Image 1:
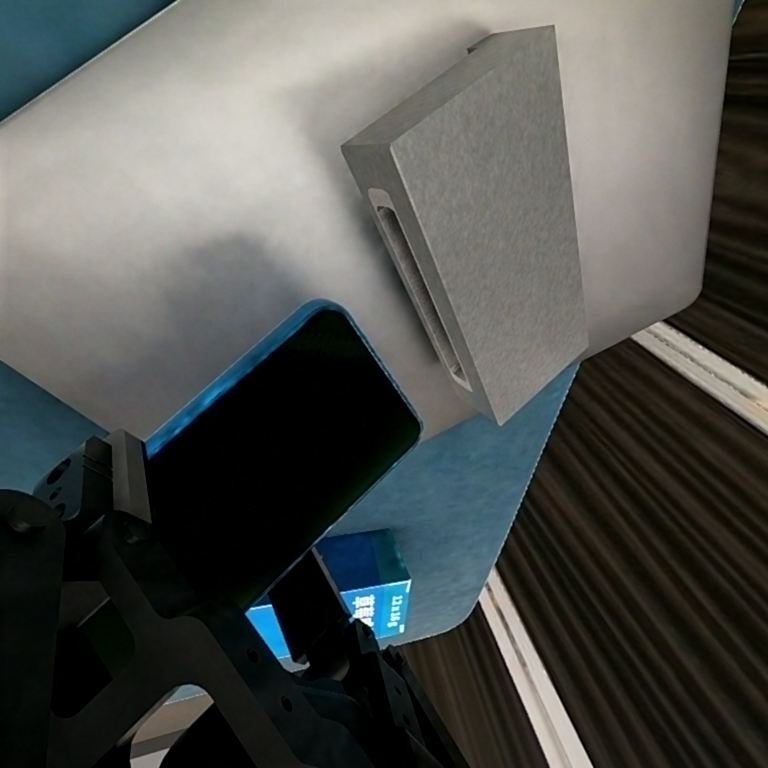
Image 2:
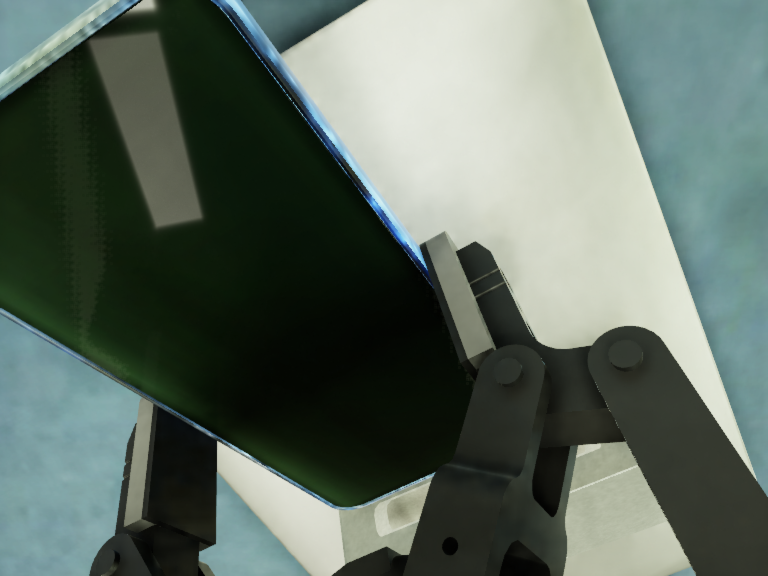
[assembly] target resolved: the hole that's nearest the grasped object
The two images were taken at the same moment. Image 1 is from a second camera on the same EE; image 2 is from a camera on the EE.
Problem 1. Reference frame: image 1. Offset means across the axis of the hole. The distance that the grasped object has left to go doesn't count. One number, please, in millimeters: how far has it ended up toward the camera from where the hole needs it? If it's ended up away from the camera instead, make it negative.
-2.6 mm
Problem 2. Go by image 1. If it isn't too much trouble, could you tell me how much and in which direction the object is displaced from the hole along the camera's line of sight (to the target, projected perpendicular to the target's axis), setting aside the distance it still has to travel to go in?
2.6 mm away from the camera
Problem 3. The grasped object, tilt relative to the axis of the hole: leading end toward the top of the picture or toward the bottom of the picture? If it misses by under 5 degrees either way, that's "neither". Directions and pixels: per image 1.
neither
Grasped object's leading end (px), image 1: (386, 368)
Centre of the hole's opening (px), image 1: (428, 308)
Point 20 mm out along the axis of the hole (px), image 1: (386, 342)
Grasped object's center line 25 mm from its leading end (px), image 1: (334, 416)
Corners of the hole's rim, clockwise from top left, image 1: (373, 204), (393, 208), (468, 384), (451, 373)
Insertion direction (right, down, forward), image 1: [0.76, -0.64, 0.14]
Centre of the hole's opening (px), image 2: (480, 478)
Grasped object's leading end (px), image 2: (438, 462)
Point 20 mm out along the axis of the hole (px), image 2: (461, 455)
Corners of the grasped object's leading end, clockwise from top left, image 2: (353, 488), (522, 411), (532, 434), (357, 512)
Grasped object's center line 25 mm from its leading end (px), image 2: (404, 433)
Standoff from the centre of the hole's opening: 25.4 mm
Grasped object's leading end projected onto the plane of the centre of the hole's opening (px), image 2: (464, 491)
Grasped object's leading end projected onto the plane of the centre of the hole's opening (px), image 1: (438, 324)
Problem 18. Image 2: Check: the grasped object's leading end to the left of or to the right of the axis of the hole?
Left
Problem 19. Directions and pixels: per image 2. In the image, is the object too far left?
Yes
